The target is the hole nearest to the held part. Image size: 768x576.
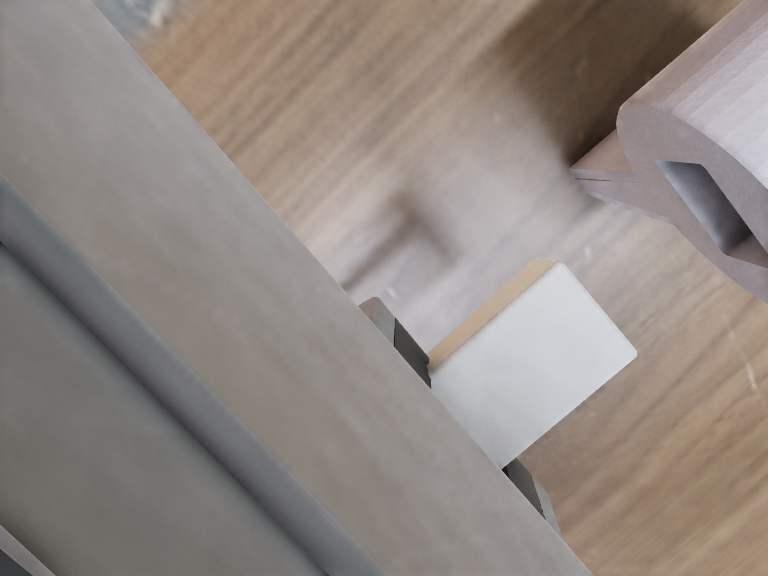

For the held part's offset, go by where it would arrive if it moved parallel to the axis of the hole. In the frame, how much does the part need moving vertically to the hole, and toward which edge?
2.3 mm, toward the bottom edge
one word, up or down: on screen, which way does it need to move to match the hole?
down
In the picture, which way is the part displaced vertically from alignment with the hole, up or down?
Up
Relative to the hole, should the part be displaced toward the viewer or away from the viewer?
Toward the viewer
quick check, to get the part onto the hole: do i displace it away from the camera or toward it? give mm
toward the camera, 2.3 mm
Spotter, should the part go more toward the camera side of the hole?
Yes
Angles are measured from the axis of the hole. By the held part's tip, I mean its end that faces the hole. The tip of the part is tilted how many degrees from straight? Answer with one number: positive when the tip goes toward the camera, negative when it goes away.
-3.6°
